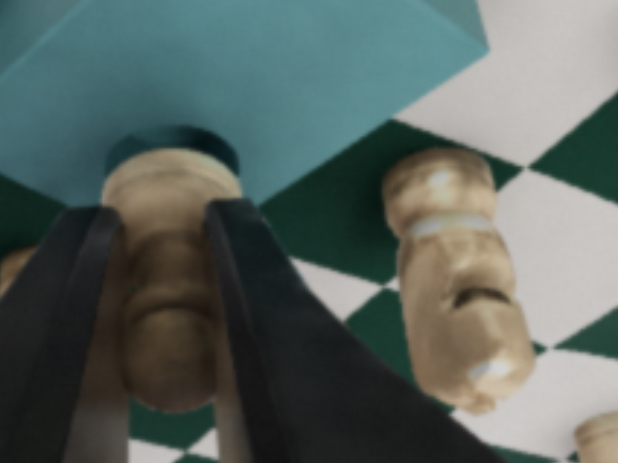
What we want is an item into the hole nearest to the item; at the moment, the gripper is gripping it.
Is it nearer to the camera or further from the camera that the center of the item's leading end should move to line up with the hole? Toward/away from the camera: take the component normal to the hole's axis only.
further
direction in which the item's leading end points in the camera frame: [0.01, -0.66, 0.75]
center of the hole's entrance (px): x=171, y=169
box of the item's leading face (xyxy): [101, 146, 242, 248]
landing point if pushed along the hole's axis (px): x=170, y=136
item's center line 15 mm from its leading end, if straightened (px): x=173, y=309
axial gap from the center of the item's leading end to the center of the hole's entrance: 9.7 mm
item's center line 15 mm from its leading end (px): x=173, y=296

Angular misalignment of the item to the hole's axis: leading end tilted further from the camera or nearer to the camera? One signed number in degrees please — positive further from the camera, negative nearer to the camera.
8.9

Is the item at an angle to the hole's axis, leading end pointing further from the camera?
yes

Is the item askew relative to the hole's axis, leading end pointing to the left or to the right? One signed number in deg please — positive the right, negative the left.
0.2
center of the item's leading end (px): x=171, y=199
